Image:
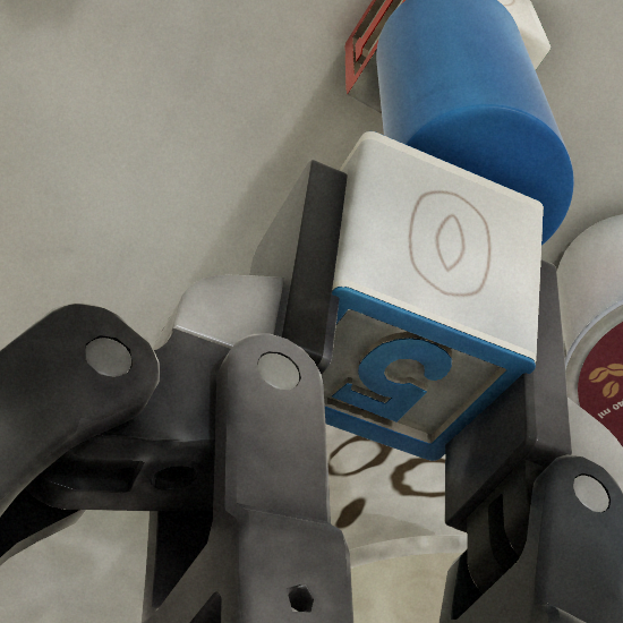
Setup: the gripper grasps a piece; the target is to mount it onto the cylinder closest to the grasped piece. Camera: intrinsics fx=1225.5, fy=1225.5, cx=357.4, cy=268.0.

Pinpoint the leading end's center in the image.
(412, 226)

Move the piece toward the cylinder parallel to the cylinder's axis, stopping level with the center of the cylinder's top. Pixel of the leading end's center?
(409, 199)

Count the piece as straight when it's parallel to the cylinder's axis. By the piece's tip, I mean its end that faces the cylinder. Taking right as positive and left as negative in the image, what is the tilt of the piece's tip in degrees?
12°

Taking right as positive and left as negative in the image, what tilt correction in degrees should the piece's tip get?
-12°

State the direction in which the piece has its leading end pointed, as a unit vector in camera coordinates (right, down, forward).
[0.13, -0.75, 0.64]

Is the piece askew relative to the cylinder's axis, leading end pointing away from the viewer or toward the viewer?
Toward

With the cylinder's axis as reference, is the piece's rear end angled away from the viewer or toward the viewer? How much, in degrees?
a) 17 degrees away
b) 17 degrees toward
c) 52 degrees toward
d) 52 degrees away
a

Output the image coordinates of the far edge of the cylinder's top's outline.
(495, 268)

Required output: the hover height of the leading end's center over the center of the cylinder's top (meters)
0.0087 m

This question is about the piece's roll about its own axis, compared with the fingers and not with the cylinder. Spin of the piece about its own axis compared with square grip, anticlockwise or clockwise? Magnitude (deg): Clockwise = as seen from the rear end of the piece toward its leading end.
Anticlockwise, 1 degree

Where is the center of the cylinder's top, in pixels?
(482, 190)

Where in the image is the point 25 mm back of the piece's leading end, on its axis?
(394, 358)

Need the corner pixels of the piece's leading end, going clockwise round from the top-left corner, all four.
(366, 126), (547, 204), (452, 311), (288, 246)
